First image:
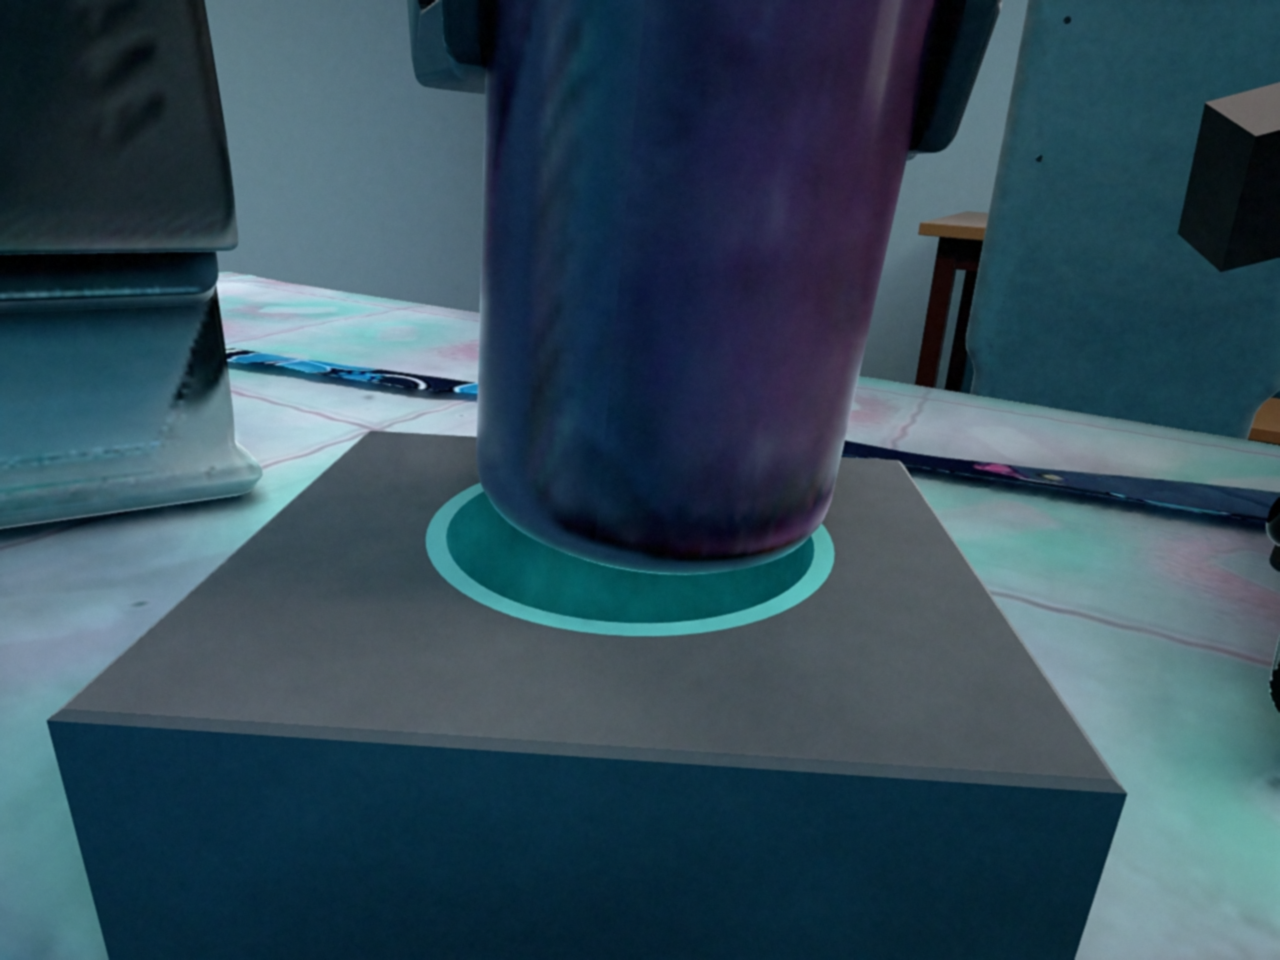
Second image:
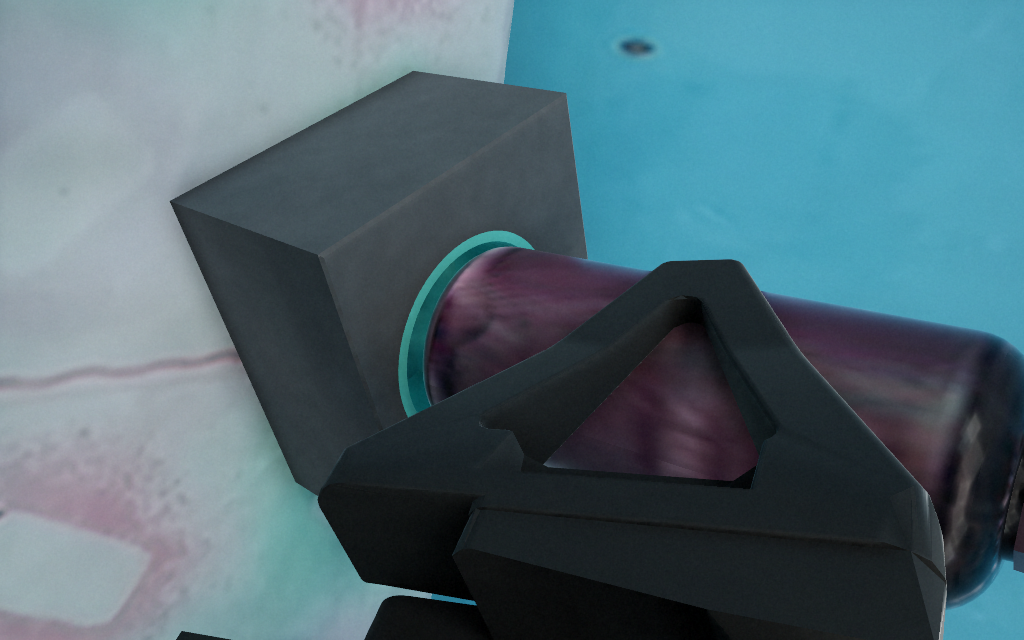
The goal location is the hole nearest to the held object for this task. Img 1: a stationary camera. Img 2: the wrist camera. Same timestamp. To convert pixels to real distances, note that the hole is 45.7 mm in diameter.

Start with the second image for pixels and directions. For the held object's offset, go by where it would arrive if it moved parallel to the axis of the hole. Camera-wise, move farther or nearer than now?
Farther
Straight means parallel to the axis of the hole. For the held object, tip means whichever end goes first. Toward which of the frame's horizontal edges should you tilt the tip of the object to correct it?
Toward the top edge
